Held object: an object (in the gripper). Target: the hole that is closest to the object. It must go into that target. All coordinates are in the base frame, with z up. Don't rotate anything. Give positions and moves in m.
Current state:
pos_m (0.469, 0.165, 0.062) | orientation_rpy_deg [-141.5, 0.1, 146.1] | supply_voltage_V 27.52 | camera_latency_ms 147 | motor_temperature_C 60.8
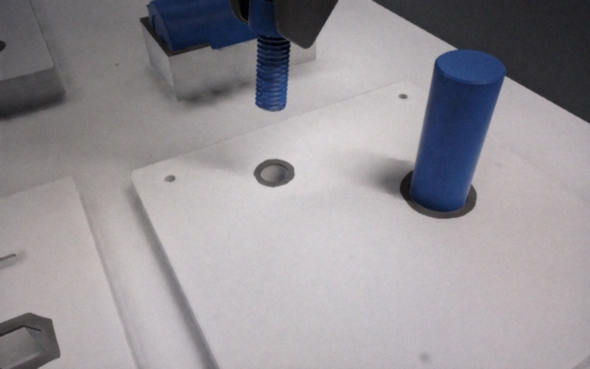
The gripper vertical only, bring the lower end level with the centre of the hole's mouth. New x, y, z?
(0.469, 0.165, 0.036)
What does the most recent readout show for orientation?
[-141.5, 0.1, 146.1]
